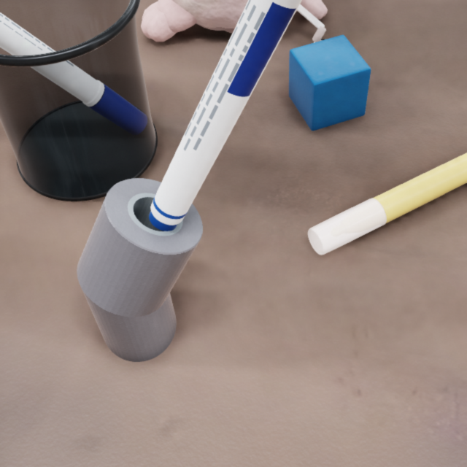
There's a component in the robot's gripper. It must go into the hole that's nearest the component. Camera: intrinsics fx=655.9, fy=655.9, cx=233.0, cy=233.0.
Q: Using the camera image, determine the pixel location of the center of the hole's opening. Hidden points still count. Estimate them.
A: (155, 213)
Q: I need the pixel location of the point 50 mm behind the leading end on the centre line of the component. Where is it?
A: (212, 121)
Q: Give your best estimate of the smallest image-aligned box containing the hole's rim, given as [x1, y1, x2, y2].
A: [133, 197, 177, 231]
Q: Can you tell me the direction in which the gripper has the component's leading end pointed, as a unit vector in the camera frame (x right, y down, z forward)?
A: [-0.41, 0.65, 0.64]
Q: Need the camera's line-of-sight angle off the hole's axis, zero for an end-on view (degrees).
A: 49°
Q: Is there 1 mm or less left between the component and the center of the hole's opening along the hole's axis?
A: yes
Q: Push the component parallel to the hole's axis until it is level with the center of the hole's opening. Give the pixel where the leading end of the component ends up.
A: (162, 221)
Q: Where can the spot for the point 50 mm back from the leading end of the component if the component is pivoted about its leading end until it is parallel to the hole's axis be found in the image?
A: (213, 121)
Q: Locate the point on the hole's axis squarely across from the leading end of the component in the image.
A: (155, 213)
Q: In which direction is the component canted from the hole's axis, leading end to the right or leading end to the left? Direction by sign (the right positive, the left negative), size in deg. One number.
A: 0
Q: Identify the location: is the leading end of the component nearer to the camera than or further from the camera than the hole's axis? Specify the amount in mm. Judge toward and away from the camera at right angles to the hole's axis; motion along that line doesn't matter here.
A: nearer, 2.0 mm
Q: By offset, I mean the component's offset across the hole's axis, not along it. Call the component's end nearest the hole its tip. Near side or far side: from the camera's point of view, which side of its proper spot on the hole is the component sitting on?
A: Near side
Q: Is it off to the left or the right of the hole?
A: right
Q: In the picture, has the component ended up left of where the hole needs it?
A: No
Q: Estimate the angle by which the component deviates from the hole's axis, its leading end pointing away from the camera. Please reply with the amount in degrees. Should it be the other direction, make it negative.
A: 1
